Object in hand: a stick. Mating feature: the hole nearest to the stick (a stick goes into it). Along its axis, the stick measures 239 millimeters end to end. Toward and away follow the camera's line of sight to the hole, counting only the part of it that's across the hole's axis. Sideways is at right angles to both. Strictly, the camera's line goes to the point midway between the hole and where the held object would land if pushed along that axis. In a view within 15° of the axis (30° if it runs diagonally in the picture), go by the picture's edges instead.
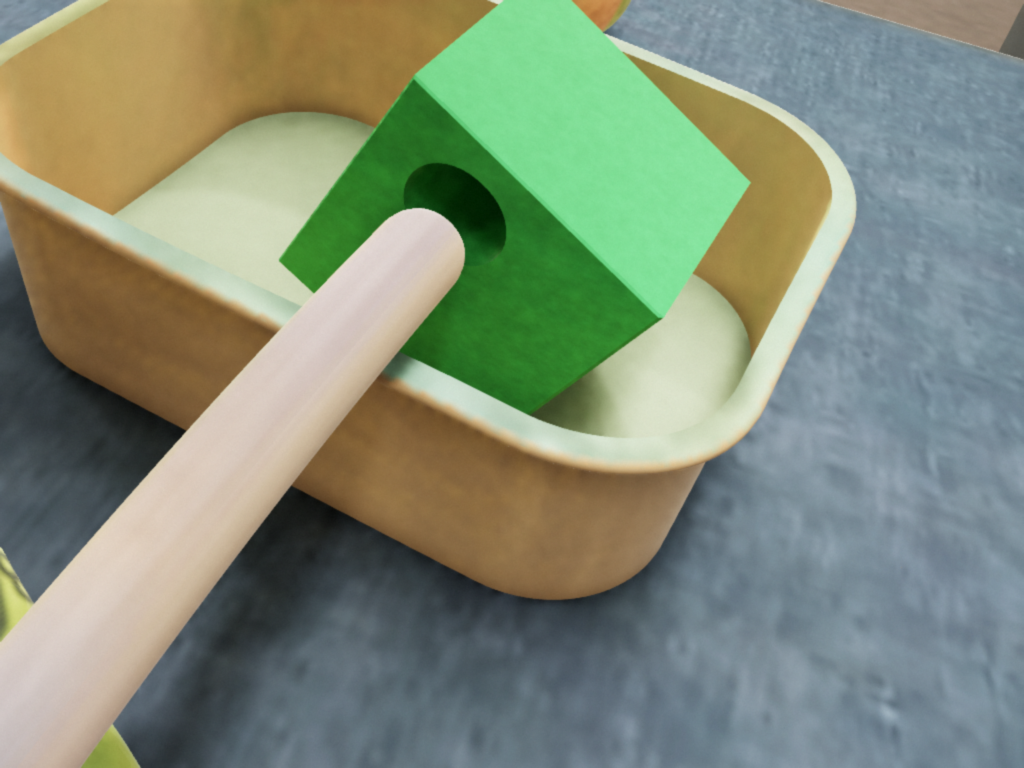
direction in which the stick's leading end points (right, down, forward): [0.39, -0.61, 0.69]

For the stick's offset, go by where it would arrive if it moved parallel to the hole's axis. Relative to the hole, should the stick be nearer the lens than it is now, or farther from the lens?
Farther

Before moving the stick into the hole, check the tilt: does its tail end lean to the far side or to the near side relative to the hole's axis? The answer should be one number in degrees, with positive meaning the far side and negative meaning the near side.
-4

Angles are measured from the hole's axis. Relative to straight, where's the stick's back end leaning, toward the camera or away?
It's leaning toward the camera.
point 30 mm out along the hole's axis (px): (361, 312)
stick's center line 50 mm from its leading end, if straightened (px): (250, 428)

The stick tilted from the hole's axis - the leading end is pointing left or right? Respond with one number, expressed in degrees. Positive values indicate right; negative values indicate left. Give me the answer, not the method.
-3
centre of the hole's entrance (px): (454, 216)
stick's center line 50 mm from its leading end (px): (272, 430)
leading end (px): (432, 237)
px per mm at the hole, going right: 5.7
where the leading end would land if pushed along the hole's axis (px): (466, 202)
